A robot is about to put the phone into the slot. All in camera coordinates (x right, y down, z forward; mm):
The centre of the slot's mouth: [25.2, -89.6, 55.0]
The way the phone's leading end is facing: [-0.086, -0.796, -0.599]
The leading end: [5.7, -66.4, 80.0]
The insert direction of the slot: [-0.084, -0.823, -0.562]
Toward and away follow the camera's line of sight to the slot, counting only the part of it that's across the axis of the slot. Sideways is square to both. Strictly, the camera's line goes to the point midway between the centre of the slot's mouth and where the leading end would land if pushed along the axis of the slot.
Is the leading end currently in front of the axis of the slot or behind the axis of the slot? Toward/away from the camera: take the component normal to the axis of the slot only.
behind

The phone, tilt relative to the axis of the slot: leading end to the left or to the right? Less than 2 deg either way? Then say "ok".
ok

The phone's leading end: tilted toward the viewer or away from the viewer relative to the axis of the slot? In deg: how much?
toward, 3 deg

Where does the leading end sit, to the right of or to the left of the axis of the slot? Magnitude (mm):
left, 23.2 mm
